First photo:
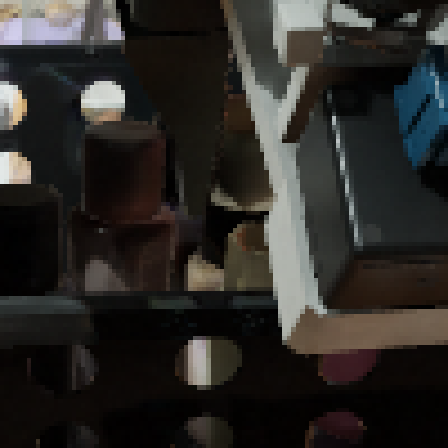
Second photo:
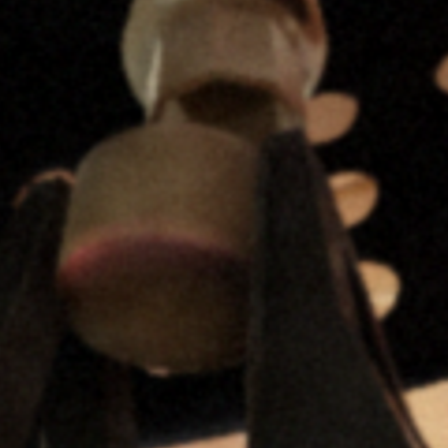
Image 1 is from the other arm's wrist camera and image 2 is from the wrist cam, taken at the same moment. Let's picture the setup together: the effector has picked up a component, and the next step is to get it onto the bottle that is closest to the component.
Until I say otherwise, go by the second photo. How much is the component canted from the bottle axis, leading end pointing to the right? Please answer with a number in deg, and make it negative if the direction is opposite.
+3.7

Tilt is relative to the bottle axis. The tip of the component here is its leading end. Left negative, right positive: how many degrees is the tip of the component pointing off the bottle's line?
3.7°

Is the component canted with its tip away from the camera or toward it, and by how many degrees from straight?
Tip toward the camera, 3.4°

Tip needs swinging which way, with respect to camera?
Away from the camera.

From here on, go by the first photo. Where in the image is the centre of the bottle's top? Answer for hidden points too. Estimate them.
(274, 238)

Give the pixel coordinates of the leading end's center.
(256, 188)

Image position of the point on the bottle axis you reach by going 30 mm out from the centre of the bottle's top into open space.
(286, 124)

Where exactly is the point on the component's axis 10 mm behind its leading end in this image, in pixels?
(257, 150)

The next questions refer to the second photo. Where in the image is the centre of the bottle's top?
(224, 136)

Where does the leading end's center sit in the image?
(181, 196)

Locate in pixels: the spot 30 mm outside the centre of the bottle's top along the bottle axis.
(226, 293)

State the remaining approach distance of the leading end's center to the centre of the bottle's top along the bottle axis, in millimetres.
12.6 mm

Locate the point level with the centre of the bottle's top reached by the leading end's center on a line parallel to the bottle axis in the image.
(184, 136)

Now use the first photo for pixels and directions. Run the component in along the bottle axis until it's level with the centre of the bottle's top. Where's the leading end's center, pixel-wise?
(252, 235)

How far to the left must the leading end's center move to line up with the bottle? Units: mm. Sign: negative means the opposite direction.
-5.5

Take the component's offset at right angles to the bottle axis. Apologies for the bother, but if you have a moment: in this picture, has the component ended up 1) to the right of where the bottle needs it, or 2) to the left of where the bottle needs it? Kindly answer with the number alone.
2
